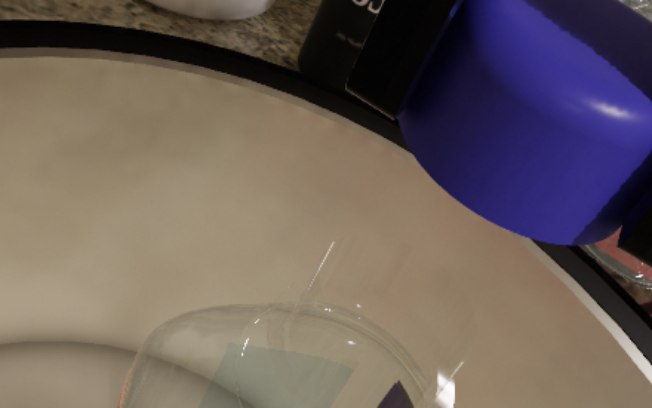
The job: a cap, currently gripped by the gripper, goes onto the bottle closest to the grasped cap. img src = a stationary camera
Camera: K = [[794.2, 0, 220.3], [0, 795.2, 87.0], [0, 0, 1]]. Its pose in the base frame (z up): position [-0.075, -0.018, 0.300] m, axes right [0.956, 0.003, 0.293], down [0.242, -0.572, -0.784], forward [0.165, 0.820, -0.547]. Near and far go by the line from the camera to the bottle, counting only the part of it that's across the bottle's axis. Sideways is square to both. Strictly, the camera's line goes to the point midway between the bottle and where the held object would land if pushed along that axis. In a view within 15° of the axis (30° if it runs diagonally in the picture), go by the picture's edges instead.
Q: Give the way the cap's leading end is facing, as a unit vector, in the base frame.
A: [0.04, 0.07, -1.00]

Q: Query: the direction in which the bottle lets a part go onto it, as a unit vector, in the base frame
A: [0.00, 0.00, -1.00]

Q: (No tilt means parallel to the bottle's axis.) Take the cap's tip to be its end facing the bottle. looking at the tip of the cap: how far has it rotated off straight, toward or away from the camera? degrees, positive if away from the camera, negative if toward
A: +5°

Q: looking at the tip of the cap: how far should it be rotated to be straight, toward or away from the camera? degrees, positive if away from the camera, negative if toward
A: -5°

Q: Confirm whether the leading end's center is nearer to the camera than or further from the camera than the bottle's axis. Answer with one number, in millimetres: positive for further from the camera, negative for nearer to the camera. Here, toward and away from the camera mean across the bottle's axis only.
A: 1.4

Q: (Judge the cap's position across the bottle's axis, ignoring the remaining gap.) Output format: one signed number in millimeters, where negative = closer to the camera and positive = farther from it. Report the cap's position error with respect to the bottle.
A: 1.4

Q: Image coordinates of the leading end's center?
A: [509, 151]

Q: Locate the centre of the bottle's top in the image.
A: [397, 297]

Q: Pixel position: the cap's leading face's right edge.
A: [622, 220]

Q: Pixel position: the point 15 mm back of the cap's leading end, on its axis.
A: [569, 63]

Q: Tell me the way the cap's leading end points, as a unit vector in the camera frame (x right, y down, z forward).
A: [-0.26, 0.75, 0.61]

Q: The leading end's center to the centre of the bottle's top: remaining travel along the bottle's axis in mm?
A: 30.3 mm

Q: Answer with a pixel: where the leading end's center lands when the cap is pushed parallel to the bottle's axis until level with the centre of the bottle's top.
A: [411, 299]
